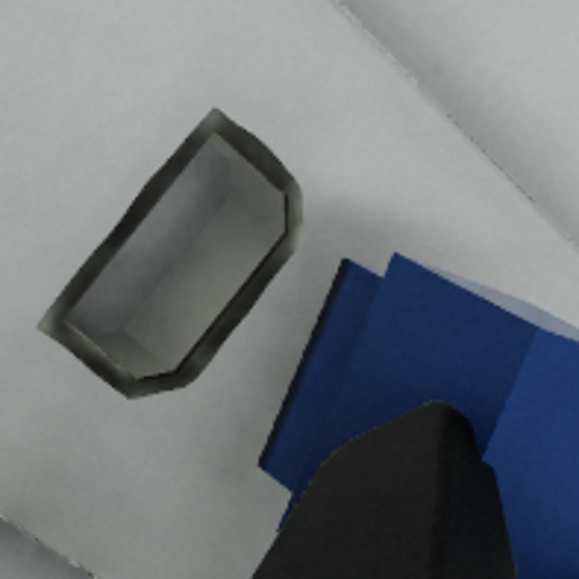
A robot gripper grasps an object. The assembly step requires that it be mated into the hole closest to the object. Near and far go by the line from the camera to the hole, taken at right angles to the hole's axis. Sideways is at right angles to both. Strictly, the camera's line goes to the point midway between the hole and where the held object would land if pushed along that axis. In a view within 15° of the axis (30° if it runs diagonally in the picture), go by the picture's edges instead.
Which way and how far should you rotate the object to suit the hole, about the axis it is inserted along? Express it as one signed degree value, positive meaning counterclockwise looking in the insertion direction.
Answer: -18.2°
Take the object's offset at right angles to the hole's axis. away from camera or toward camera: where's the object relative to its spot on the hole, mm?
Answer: away from camera, 2 mm
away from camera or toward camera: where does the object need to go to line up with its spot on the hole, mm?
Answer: toward camera, 2 mm
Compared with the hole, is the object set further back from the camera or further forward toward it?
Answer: Further back
